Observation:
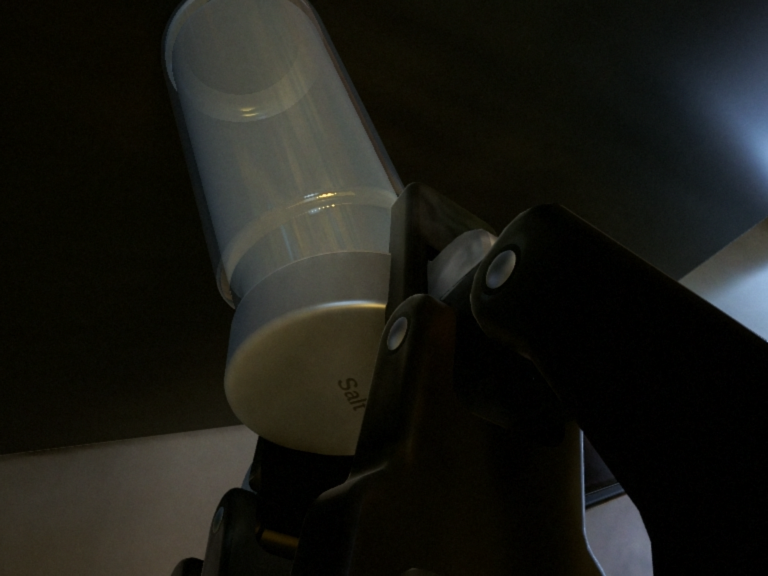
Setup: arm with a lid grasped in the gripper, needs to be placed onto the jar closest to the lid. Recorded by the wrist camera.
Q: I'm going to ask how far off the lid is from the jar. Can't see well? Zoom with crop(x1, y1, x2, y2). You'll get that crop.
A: crop(80, 20, 510, 450)
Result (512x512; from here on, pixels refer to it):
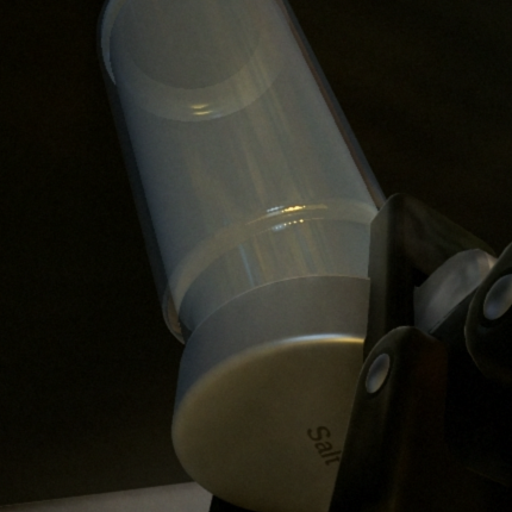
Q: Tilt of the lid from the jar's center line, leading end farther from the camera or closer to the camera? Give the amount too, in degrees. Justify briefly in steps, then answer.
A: If it were straight, the lid would be seen about 65° from end-on
It's seen about 49° from end-on
Its rear end leans 65 - 49 = 16° closer to the camera, so its leading end points farther from the camera
Answer: Farther, 16 deg
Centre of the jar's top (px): [293, 297]
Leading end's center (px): [321, 376]
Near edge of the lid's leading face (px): [294, 273]
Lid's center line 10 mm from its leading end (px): [325, 427]
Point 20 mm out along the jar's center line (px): [330, 397]
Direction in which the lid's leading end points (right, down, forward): [-0.09, -0.70, 0.71]
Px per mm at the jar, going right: 5.8
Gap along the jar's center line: 16.2 mm
